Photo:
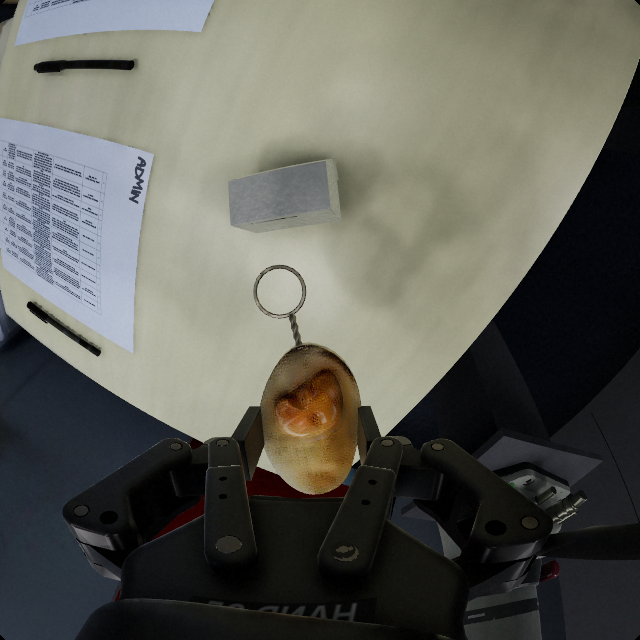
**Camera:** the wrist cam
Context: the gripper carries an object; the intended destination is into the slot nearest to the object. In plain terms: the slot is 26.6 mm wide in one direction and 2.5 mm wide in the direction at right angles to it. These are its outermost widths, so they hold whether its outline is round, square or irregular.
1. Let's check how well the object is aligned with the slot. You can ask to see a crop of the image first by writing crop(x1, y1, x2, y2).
crop(90, 150, 400, 460)
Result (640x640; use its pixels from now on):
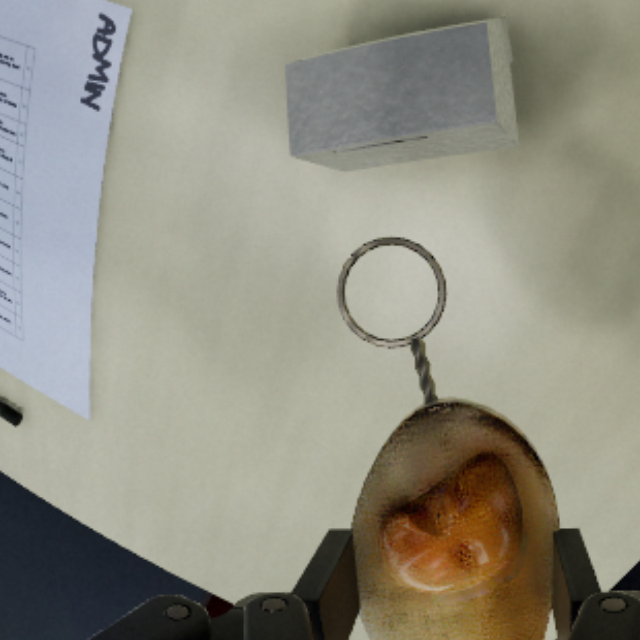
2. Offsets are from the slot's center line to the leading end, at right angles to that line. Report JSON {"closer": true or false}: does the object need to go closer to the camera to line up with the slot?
{"closer": false}
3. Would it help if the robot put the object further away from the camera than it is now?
Yes
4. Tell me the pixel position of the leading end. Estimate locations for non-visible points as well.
(386, 237)
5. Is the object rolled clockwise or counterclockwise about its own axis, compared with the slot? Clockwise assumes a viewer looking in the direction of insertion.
clockwise
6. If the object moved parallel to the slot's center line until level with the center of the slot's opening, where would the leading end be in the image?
(376, 131)
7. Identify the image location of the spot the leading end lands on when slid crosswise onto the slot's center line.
(387, 240)
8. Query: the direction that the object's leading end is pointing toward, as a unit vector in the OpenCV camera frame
[-0.08, -0.99, -0.13]
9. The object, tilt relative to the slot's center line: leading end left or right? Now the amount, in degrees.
1° right
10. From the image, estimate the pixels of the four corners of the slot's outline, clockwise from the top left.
(330, 152), (427, 135), (429, 137), (334, 153)
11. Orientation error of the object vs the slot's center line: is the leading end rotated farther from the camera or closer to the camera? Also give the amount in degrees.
1° closer
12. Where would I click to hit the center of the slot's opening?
(378, 144)
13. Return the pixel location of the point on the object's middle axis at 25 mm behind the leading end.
(395, 344)
